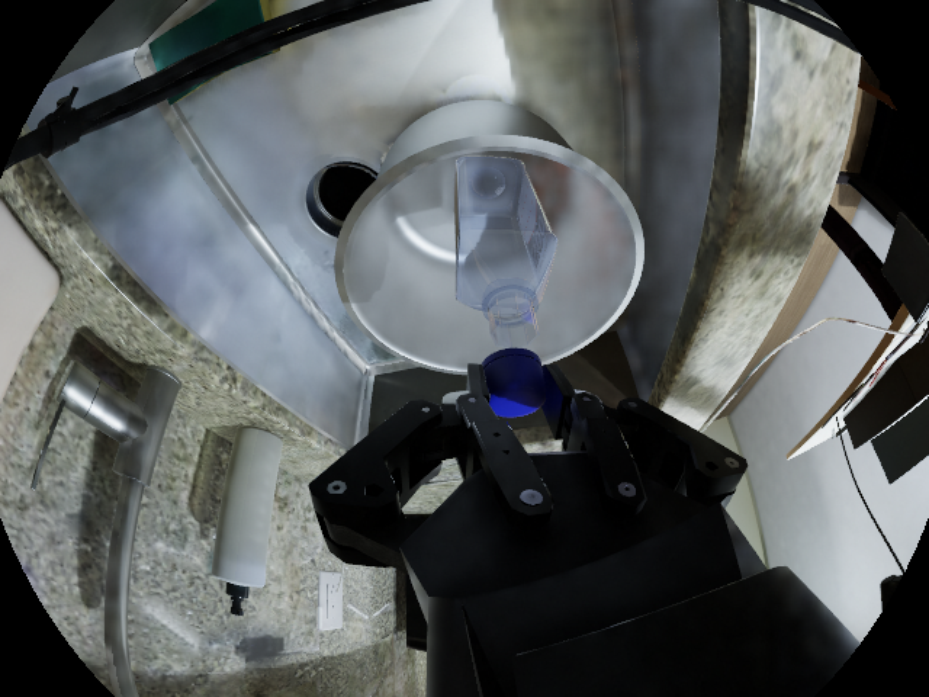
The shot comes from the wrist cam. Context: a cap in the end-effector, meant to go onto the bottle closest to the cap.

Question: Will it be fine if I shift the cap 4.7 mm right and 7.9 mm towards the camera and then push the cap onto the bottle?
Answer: No. Tilt the cap's rear end 4° away from the camera, pivoting on its leading end. Then make that move, and slide it straight on.

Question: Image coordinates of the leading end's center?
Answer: [511, 367]

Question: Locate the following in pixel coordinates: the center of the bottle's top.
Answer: [515, 335]

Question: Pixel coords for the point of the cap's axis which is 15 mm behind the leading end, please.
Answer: [514, 392]

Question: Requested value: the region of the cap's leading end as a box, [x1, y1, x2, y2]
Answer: [480, 347, 541, 384]

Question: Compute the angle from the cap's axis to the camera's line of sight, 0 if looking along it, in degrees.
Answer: 53

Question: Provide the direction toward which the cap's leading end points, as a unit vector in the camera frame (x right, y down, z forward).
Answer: [-0.02, -0.76, 0.65]

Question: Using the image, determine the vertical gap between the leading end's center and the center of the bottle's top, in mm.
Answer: 14.4

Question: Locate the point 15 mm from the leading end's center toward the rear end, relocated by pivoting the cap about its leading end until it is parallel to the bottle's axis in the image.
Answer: [514, 393]

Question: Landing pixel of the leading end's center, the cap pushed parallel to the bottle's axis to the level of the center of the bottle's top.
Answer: [508, 345]

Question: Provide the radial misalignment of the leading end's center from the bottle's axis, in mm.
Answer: 9.1
